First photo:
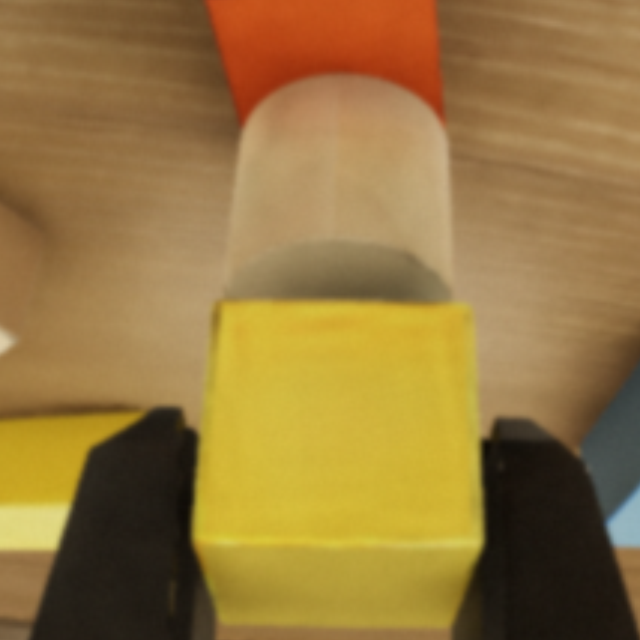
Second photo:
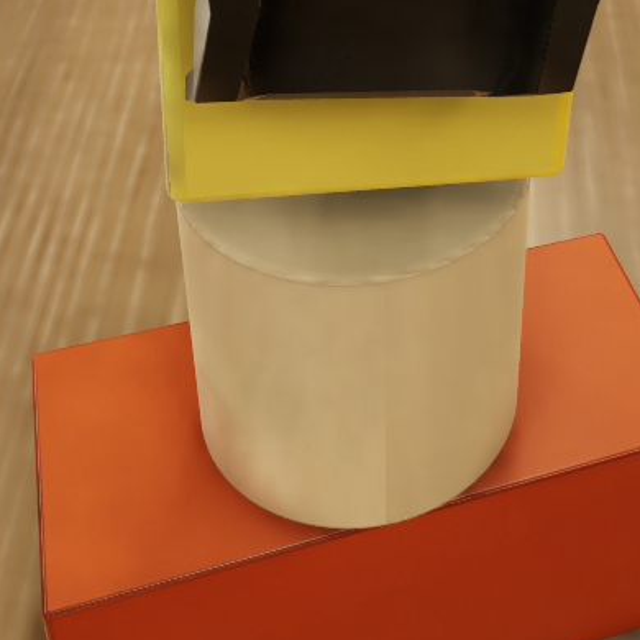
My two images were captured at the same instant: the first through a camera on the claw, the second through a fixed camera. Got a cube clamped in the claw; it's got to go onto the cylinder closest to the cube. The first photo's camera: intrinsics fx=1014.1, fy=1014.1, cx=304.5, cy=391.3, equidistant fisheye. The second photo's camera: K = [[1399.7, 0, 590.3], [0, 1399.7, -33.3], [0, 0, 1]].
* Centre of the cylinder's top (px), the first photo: (337, 314)
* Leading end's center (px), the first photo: (341, 365)
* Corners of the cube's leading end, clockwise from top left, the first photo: (210, 295), (474, 299), (448, 422), (232, 418)
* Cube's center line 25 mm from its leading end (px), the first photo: (338, 556)
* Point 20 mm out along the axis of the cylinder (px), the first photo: (332, 453)
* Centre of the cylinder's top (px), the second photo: (355, 154)
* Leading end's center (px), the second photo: (355, 78)
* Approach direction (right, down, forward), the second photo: [-0.07, 0.84, 0.53]
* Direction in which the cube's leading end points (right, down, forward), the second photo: [-0.11, 0.86, 0.51]
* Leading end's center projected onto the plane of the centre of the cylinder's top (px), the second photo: (356, 149)
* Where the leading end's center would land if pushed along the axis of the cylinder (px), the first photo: (343, 315)
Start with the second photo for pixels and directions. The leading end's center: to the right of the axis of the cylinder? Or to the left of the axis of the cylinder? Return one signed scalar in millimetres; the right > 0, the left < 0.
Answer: 0.1
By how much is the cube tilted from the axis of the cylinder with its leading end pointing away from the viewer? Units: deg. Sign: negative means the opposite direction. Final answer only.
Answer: -1
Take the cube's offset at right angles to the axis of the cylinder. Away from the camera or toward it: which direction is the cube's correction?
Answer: Toward the camera.
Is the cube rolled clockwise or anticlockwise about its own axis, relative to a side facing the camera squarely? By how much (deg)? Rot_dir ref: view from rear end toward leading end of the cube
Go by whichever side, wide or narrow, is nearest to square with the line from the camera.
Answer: Anticlockwise, 6°
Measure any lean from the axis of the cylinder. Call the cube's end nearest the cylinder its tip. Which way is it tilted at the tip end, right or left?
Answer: left
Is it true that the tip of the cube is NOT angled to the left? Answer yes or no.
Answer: no
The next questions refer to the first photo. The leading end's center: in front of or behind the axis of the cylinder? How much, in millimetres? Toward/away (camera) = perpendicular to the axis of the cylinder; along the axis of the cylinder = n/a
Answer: Behind, 0.1 mm
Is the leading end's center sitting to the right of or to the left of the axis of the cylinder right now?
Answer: Right
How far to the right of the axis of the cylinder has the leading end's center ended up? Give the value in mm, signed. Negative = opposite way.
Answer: 0.7
